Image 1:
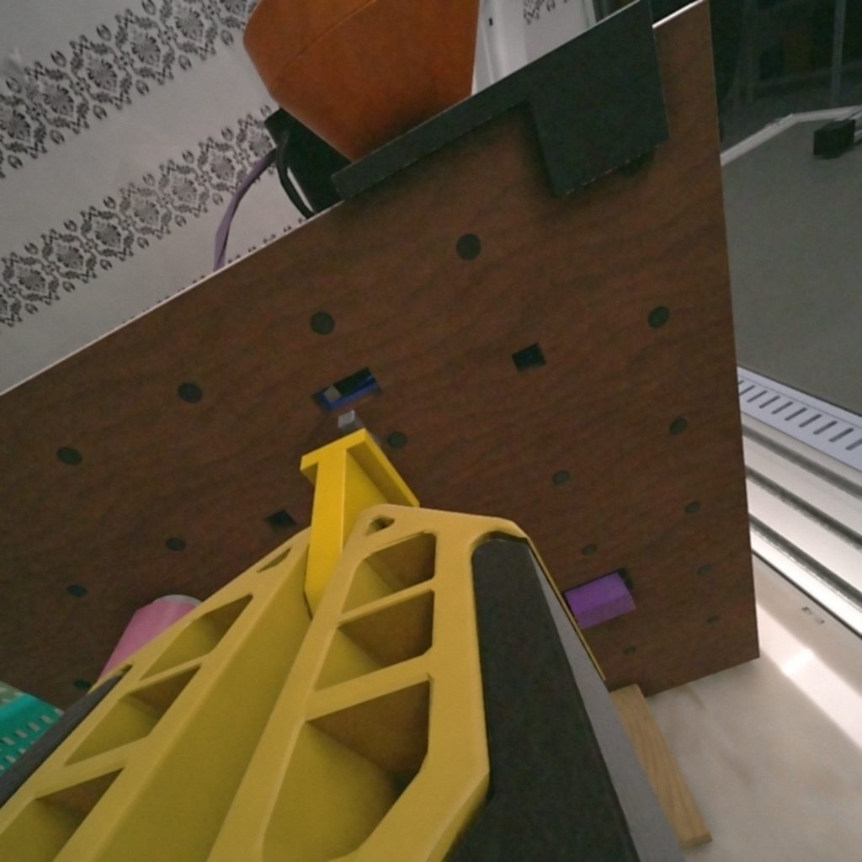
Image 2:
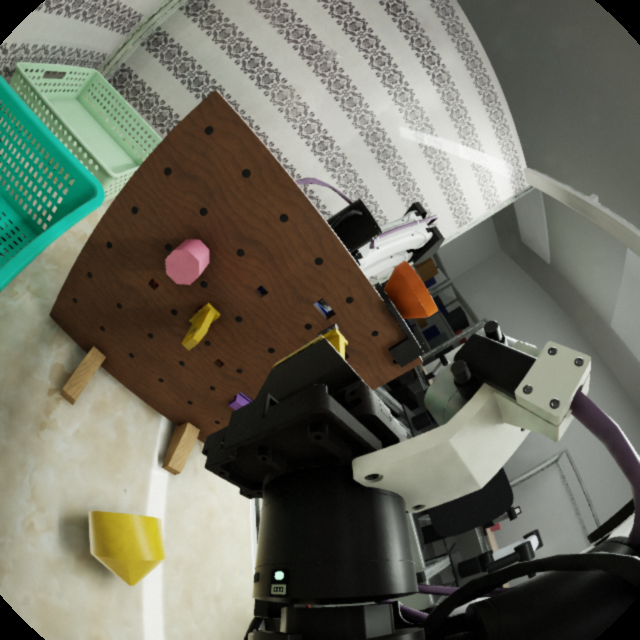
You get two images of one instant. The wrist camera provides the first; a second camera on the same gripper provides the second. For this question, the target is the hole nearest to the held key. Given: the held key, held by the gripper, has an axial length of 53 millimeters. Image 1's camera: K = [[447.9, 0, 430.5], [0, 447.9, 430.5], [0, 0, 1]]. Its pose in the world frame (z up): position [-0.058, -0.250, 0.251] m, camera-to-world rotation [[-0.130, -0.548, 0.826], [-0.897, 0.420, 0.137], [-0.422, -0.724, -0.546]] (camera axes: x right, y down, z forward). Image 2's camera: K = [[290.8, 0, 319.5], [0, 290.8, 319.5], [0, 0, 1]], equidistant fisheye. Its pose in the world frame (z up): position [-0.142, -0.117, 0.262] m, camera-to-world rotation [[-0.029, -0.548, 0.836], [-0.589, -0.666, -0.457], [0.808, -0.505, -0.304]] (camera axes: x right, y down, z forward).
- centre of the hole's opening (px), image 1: [347, 394]
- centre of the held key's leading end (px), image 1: [363, 437]
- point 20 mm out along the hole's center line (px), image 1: [344, 433]
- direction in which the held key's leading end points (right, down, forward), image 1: [-0.12, -0.60, 0.79]
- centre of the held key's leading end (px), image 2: [327, 330]
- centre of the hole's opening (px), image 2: [324, 309]
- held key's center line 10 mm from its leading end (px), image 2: [327, 338]
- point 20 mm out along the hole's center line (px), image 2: [326, 323]
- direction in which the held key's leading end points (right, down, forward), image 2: [0.04, -0.55, 0.83]
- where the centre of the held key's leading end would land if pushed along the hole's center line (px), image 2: [325, 314]
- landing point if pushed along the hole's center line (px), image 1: [364, 393]
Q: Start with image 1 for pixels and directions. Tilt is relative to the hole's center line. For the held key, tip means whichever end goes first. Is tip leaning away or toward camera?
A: toward
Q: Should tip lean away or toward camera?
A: away
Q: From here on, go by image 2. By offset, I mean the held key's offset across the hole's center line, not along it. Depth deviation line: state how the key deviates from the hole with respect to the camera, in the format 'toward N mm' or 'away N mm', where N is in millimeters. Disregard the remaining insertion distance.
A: away 4.6 mm
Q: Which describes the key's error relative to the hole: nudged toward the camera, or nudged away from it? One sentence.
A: It's nudged away from the camera.
